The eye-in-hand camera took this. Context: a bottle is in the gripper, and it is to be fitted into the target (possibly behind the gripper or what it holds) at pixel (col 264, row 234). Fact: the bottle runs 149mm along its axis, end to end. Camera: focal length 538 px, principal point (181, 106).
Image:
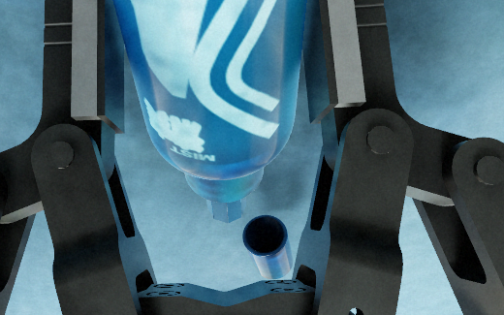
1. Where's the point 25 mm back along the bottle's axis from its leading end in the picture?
(223, 166)
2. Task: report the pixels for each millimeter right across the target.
2.5
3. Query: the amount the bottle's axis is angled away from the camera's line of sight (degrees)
29
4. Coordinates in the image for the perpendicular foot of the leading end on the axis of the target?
(251, 194)
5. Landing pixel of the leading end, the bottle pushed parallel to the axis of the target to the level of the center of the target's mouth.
(242, 244)
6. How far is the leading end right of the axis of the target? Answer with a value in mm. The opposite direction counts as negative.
-9.4
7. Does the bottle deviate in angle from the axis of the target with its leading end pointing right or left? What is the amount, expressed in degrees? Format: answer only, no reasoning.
9° left
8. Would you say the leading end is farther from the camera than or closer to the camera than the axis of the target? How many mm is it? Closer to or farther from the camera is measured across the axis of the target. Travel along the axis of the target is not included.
0.7 mm closer
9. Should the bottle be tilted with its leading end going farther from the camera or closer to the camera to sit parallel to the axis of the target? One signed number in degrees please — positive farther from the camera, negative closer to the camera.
-3
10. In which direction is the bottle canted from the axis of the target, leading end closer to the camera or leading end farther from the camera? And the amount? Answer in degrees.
3° farther
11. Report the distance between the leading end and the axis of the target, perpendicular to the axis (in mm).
9.4
